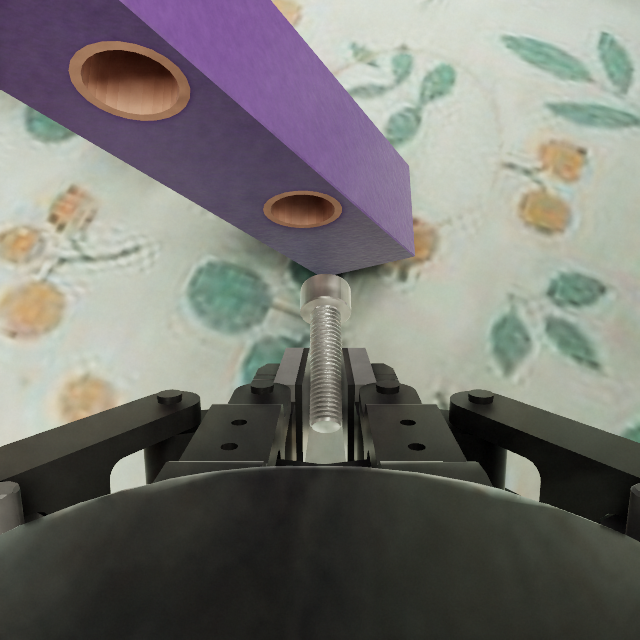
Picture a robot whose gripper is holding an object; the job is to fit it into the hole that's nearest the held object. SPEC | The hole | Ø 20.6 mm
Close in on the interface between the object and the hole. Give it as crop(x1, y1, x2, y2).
crop(150, 130, 480, 460)
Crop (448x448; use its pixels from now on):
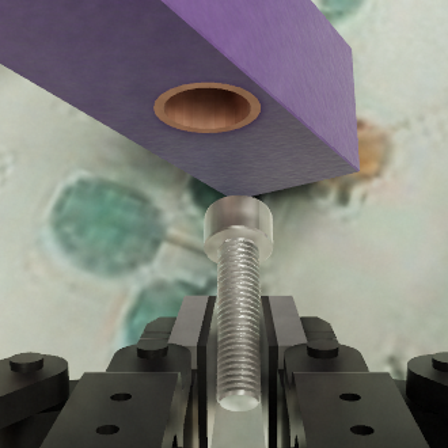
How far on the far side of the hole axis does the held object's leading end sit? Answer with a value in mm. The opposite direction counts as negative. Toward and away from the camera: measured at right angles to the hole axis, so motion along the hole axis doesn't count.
14
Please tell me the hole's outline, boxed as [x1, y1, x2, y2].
[163, 87, 250, 128]
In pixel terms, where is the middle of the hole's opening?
(207, 109)
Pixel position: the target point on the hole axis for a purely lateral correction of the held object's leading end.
(207, 196)
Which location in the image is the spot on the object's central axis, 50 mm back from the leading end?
(239, 401)
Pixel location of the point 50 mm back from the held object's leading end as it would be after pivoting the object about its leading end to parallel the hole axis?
(241, 422)
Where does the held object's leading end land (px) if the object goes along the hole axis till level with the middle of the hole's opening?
(236, 134)
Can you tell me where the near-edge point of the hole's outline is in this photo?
(206, 87)
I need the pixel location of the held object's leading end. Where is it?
(238, 215)
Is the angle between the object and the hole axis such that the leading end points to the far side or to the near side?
Far side
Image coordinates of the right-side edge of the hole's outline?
(250, 109)
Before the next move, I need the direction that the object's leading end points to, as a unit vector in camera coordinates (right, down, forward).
[0.00, -0.80, 0.60]
